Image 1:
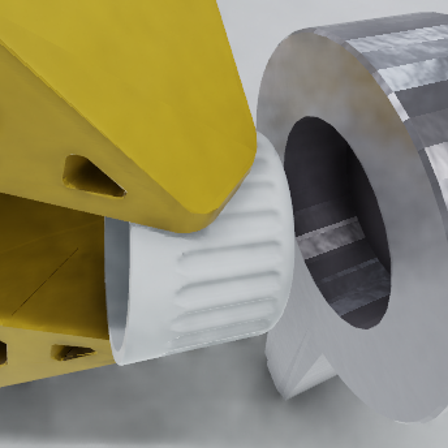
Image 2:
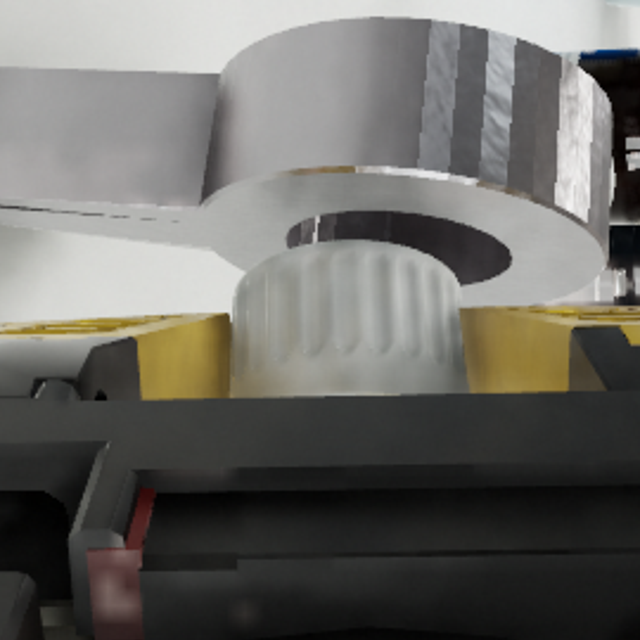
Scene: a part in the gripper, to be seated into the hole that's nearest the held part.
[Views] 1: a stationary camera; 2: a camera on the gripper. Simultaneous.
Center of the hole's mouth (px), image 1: (329, 220)
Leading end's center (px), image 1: (260, 227)
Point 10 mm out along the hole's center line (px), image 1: (264, 242)
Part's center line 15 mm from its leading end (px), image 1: (155, 237)
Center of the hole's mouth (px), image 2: (397, 252)
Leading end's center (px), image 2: (346, 288)
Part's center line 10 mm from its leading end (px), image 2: (348, 360)
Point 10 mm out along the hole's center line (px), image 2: (390, 323)
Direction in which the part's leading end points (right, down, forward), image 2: [-0.01, -0.86, 0.50]
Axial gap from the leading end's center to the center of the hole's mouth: 7.5 mm
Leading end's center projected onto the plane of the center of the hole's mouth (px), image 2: (352, 233)
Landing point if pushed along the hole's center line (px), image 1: (305, 212)

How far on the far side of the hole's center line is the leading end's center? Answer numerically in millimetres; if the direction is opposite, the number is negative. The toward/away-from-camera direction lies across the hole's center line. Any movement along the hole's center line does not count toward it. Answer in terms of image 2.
-5.5

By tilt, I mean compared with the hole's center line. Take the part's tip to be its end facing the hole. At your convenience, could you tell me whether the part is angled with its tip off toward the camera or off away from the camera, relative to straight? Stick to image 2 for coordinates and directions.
Away

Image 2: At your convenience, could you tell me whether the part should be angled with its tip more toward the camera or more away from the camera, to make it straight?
Toward

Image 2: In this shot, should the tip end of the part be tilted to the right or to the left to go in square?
It should be tilted to the right.

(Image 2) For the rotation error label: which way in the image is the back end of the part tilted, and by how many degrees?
Right, 7.5°

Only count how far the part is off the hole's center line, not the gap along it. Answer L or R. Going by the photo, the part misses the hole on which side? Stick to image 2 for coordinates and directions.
L
